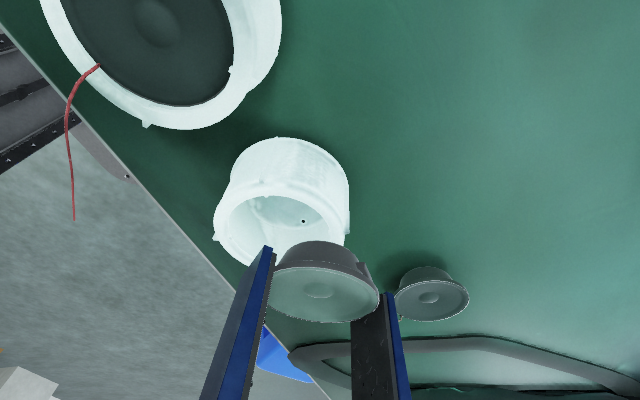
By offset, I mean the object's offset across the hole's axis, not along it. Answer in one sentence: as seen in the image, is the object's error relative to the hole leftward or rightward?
Its error is rightward.
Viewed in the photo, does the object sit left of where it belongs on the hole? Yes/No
No
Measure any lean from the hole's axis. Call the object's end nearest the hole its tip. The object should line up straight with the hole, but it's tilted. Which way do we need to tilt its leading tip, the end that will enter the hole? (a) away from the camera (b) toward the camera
a
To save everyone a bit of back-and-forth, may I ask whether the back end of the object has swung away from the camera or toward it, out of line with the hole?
Away
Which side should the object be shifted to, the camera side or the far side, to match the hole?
The camera side, 2 mm.
